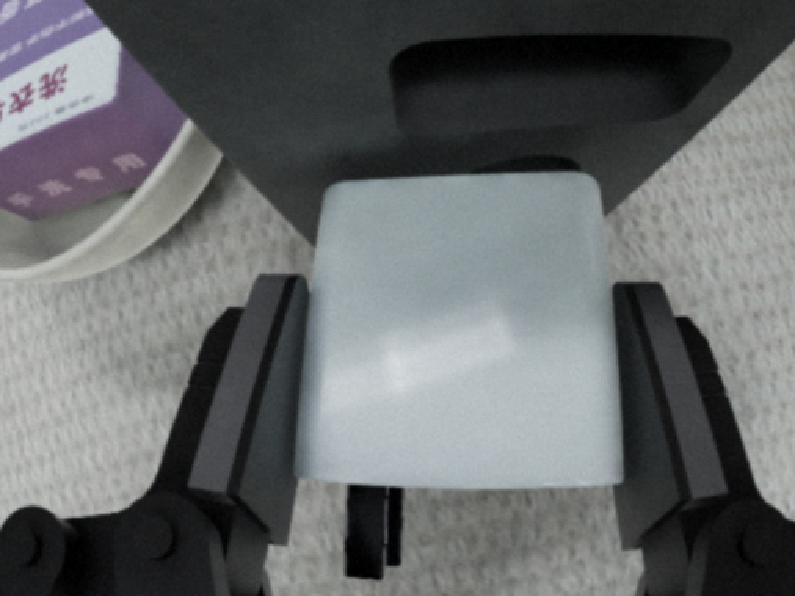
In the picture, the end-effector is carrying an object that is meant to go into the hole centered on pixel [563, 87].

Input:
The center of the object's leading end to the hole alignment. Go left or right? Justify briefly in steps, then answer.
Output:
Leading end at [462, 211], hole at [563, 87]
Gap along the axis ≈ 9.4 mm
Pushed straight in, it lands at [456, 165]
Its miss has a component of 117.5 px left
Scale that way ≈ 5.89 px/mm
Offset = 117.5 / 5.89 = 19.9 mm
=> Right
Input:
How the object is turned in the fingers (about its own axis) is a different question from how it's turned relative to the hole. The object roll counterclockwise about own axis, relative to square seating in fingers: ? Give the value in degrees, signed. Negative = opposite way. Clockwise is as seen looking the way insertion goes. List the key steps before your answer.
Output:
Across its leading end, its midline runs from [337, 216] to [592, 207]
Square in the fingers, that would run from [333, 209] to [589, 215]
So it's rolled about 7° counterclockwise
=> +7
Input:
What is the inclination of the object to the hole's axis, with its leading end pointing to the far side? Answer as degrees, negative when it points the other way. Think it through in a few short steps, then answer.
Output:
If it were straight, the object would be seen about 74° from end-on
It's seen about 61° from end-on
Its tail end leans 74 - 61 = 13° to the near side, so its leading end points to the far side
=> +13
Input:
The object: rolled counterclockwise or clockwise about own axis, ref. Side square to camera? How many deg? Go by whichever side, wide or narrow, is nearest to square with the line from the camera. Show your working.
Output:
Across its leading end, its midline runs from [337, 216] to [592, 207]
Square to the camera, that would run from [334, 211] to [590, 213]
So it's rolled about 5° counterclockwise
=> Counterclockwise, 5°
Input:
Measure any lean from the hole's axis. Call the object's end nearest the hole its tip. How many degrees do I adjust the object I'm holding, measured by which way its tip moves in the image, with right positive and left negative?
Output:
-5°
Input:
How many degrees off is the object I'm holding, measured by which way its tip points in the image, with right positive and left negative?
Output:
5°
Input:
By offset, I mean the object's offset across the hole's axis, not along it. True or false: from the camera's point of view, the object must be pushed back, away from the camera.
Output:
False
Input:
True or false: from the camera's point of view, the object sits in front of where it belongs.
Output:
False
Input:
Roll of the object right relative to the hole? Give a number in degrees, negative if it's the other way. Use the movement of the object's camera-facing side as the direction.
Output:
-7
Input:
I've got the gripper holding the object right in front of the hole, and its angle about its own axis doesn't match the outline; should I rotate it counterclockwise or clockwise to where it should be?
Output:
Rotate it 7° clockwise.
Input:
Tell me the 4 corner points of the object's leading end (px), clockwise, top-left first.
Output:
[315, 181], [602, 168], [583, 238], [355, 245]
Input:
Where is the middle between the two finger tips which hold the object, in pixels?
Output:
[459, 335]
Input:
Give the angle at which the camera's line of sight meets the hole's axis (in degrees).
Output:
62°
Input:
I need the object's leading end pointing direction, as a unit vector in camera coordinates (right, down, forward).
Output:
[0.02, -0.91, 0.41]
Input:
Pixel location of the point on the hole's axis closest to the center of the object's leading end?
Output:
[576, 144]
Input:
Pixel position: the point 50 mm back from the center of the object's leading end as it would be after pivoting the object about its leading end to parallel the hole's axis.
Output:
[496, 480]
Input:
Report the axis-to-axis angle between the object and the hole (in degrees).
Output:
15°
